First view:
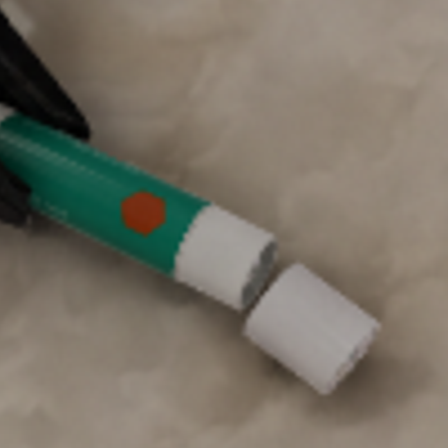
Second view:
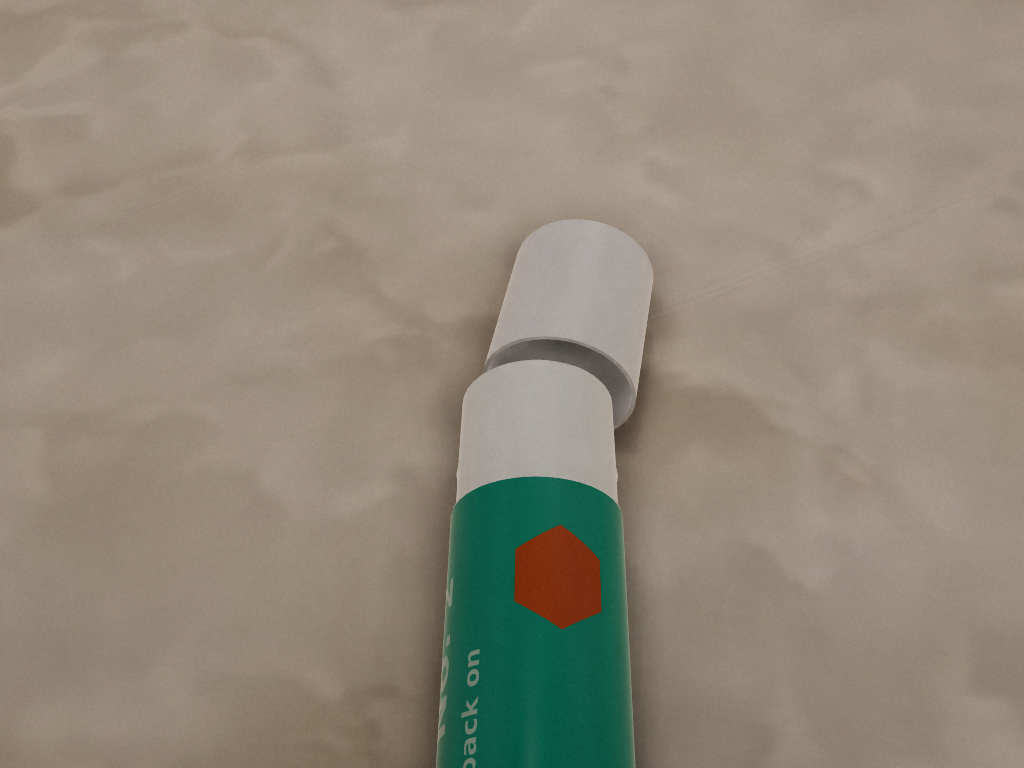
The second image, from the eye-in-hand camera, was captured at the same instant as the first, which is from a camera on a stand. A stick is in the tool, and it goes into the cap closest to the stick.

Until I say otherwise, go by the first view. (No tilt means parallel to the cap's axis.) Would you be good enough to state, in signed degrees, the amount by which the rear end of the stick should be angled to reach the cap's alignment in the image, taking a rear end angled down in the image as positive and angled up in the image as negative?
-11°
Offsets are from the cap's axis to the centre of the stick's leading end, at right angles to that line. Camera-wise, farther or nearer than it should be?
Nearer
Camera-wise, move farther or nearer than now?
Farther
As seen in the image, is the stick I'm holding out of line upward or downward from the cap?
upward
